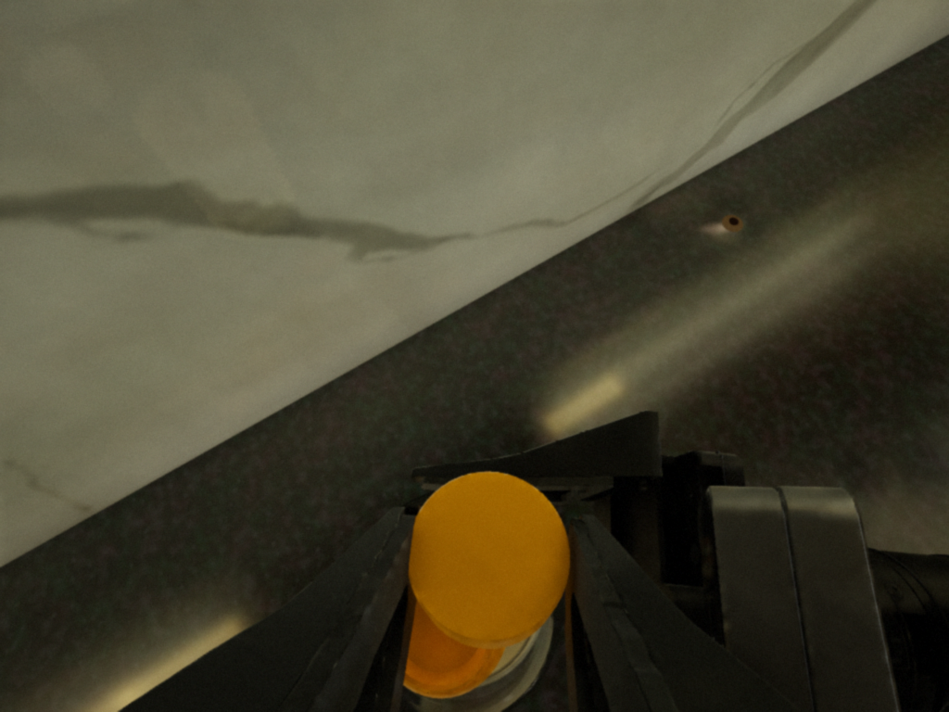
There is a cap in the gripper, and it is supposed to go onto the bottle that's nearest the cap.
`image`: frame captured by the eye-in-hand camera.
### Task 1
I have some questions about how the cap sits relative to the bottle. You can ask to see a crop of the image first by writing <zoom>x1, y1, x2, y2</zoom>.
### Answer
<zoom>290, 282, 720, 712</zoom>
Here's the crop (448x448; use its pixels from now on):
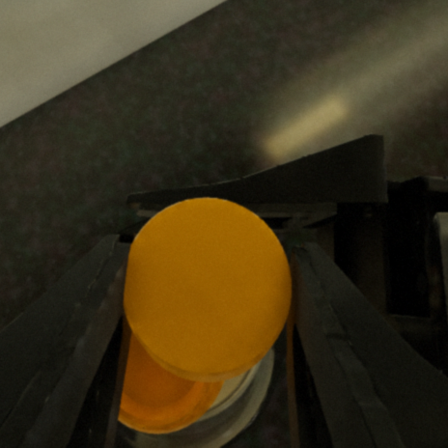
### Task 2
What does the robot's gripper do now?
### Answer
Tilt the cap's rear end 10° toward the bottom of the picture, pivoting on its leading end. Shift the cap 10 mm to the left and 12 mm toward the bottom of the picture. Then push it straight on.
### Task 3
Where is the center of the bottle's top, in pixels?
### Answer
(154, 357)
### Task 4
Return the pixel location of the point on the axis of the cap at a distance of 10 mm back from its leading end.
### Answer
(206, 281)
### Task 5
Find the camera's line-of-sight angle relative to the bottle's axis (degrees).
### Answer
7°
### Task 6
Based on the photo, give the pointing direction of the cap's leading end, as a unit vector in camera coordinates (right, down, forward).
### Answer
[0.03, 0.54, 0.84]
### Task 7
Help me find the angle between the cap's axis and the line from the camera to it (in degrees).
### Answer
10°
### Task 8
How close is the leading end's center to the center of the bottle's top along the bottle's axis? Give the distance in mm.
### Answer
Hard to tell when looking along the axis: roughly 6 to 20 mm. A side view would help.
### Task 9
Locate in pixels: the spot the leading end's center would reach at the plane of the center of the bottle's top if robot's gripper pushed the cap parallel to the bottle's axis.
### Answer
(205, 292)
